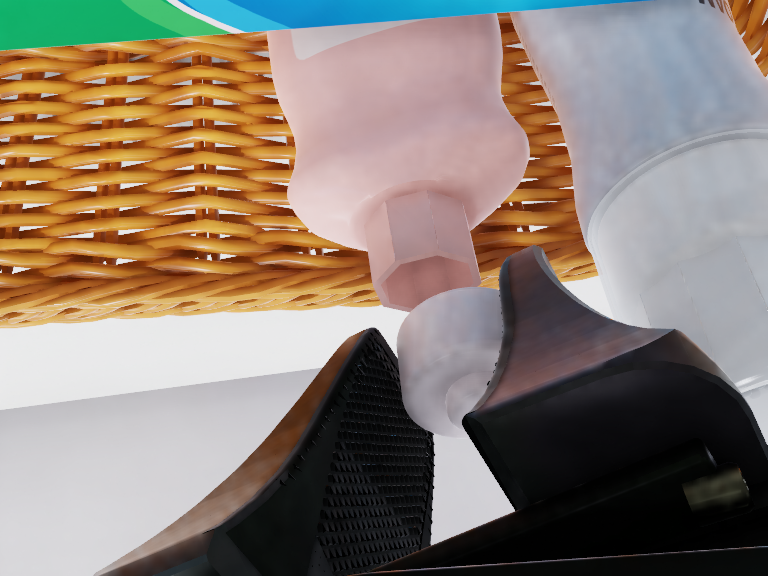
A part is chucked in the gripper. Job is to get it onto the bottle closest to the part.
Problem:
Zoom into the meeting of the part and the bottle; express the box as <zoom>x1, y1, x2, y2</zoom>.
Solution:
<zoom>350, 170, 620, 440</zoom>
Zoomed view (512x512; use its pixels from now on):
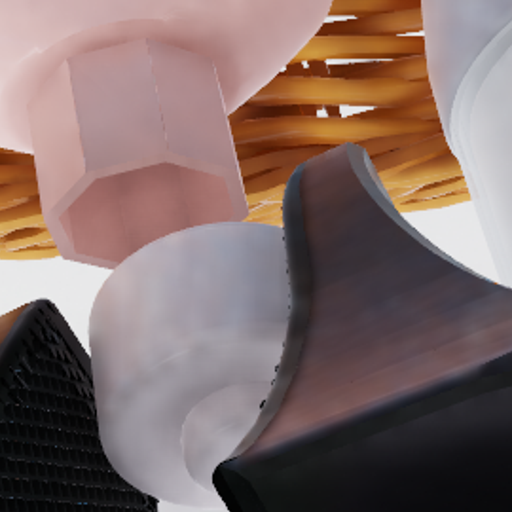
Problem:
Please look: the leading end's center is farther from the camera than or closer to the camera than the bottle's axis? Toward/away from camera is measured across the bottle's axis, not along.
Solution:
Farther
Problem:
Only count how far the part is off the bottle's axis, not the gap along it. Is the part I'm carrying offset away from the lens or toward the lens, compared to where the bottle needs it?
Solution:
It's offset away from the lens.
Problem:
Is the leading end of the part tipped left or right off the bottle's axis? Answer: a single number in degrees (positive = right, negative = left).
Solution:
+0.8
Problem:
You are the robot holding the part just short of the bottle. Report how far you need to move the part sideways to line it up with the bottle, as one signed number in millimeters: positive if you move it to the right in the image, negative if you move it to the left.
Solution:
-5 mm
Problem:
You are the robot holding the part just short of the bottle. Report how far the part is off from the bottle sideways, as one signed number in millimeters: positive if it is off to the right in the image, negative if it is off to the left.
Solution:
+5 mm
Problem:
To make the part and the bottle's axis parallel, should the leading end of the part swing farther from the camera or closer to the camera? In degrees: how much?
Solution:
12.9 degrees closer
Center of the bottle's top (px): (146, 215)
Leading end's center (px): (218, 311)
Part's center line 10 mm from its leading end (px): (234, 391)
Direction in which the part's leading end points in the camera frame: [-0.07, -0.69, 0.72]
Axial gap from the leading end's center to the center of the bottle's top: 8 mm
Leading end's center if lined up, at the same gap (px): (160, 289)
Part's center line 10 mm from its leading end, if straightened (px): (237, 404)
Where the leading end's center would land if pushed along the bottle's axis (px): (203, 239)
